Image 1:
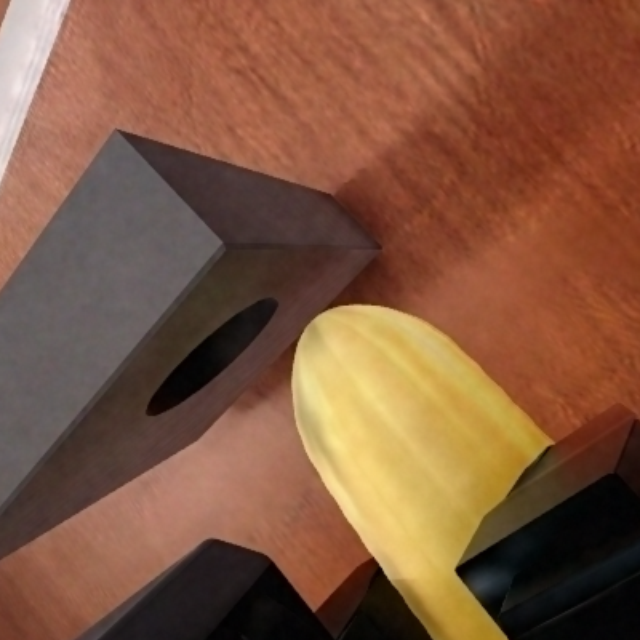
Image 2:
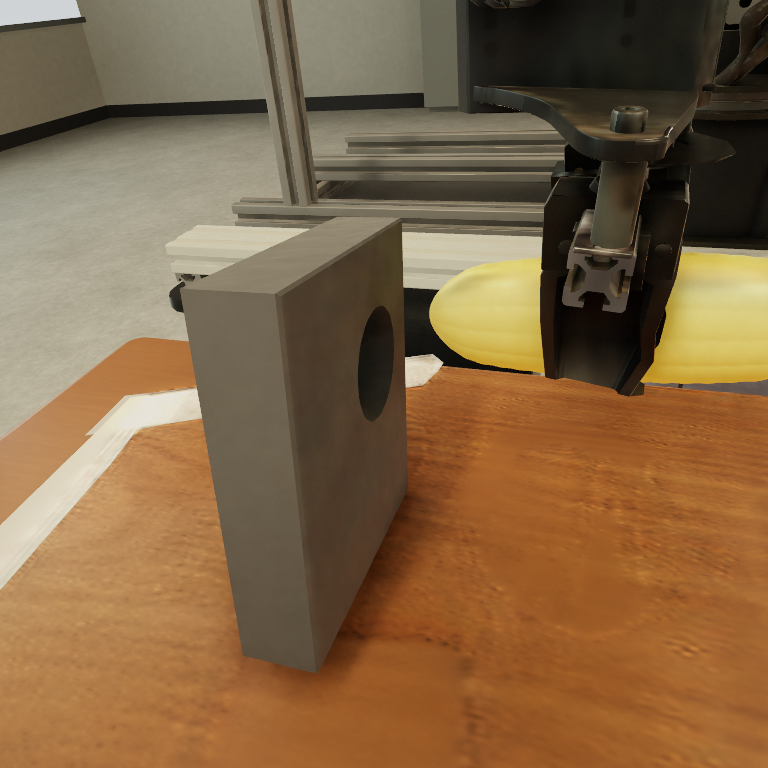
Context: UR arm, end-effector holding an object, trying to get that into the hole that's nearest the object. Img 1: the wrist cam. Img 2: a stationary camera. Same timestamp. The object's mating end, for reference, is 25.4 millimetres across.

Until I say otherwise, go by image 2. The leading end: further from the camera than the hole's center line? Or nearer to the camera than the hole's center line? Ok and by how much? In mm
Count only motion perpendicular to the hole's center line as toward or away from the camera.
Further, 16.1 mm

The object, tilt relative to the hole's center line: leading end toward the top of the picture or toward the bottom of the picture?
Down

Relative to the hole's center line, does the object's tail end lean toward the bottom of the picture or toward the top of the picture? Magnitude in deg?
Up, 2°

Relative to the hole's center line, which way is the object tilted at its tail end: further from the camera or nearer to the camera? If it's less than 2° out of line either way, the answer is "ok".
Nearer

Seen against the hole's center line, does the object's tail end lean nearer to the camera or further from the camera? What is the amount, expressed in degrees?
Nearer, 3°
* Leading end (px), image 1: (315, 319)
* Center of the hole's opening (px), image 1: (215, 356)
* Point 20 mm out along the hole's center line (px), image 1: (294, 442)
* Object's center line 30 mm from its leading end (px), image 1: (450, 478)
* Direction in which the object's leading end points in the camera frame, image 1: [-0.64, -0.76, 0.15]
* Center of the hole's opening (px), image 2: (377, 363)
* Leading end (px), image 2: (430, 312)
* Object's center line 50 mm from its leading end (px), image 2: (626, 316)
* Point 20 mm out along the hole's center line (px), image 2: (454, 370)
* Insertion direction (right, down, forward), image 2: [-0.95, -0.09, 0.29]
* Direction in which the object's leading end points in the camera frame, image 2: [-0.94, -0.06, 0.34]
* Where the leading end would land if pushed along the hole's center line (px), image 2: (398, 310)
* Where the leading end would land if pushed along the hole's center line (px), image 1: (273, 275)

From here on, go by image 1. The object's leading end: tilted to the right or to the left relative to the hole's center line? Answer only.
Right

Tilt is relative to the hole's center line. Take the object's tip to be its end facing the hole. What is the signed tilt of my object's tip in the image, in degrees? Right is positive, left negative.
3°

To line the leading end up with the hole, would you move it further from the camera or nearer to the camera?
Further

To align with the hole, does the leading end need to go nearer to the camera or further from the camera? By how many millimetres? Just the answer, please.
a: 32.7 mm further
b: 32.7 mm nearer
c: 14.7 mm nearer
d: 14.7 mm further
d
